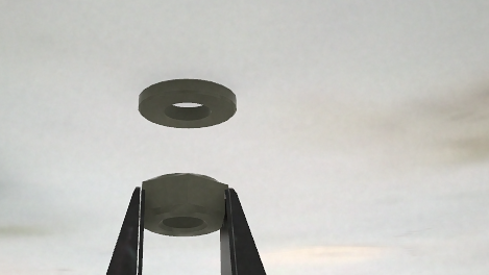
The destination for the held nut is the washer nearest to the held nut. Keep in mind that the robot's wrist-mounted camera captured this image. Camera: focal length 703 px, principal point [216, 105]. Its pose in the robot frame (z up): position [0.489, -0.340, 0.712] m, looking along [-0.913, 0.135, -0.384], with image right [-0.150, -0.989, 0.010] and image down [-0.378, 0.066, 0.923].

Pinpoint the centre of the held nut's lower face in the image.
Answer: [183, 187]
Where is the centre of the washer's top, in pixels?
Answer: [187, 111]
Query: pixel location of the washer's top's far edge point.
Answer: [187, 129]
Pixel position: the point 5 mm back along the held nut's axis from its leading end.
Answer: [183, 216]
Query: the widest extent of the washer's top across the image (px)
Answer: 99 px
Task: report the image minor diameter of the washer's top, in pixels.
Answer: 37 px
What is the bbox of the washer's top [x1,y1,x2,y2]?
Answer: [138, 92, 236, 129]
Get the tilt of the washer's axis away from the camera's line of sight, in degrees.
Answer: 68°
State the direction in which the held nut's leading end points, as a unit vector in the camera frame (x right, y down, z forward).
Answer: [-0.01, -0.88, 0.47]
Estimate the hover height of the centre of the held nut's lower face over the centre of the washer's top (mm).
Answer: 14.3 mm
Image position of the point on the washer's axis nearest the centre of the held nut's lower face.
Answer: [186, 190]
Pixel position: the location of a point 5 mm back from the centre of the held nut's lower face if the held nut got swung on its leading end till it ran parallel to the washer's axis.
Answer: [183, 216]
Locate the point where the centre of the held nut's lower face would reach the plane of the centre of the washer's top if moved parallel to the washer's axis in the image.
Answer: [184, 108]
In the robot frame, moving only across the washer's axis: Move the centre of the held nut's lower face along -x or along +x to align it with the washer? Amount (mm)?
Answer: -x, 1.6 mm
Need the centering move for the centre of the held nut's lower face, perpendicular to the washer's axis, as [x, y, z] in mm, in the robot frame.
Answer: [-1.6, -0.3, 0.0]
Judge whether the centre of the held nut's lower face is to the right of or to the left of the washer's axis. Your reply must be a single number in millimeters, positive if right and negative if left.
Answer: -0.6
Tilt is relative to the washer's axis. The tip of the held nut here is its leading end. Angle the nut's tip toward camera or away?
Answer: toward
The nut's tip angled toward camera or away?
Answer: away
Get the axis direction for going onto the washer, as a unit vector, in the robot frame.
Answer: [0.00, 0.00, -1.00]
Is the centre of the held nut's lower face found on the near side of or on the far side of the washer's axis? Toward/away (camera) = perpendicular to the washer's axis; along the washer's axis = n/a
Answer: Near side
